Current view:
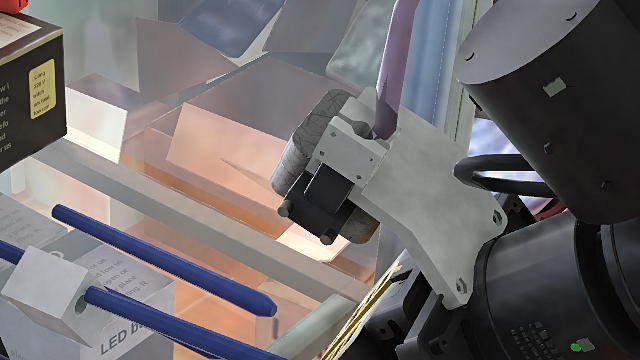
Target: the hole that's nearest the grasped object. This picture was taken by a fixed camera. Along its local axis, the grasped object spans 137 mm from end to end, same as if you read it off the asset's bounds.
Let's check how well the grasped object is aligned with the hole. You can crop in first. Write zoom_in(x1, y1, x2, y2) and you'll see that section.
zoom_in(30, 240, 140, 350)
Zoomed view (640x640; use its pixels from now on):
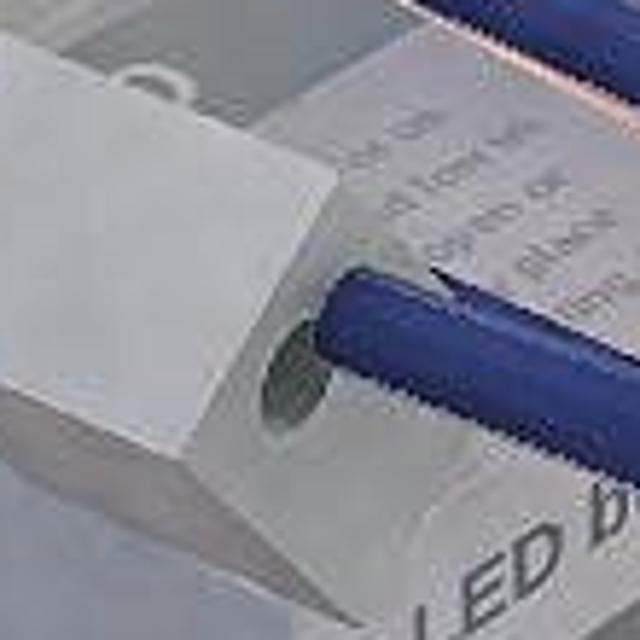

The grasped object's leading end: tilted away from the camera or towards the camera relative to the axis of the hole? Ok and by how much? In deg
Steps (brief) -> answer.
Leading end at (343,315)
20 mm back along its center line: (578,408)
If it were straight, that would be at (568,410)
The difference has a component of 9.2 px away from the camera
At about 6.45 px/mm, that's 9.2 / 6.45 = 1.4 mm
Its rear end leans asin(1.4 / 20) = 4° that way, so its leading end points towards the camera
=> Towards, 4 degrees

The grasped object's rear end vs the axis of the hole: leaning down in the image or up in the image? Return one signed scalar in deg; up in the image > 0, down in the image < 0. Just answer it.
1

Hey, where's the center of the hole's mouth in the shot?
(298,376)

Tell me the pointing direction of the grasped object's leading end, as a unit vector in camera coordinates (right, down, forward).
[-0.90, -0.31, 0.30]

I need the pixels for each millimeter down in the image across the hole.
13.9

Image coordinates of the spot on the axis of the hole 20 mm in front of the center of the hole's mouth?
(522,471)

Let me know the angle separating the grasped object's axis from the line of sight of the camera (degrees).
65 degrees

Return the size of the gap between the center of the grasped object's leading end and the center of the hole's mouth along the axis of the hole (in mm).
2.2 mm

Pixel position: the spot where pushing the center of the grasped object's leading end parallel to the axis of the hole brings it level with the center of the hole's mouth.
(319,305)
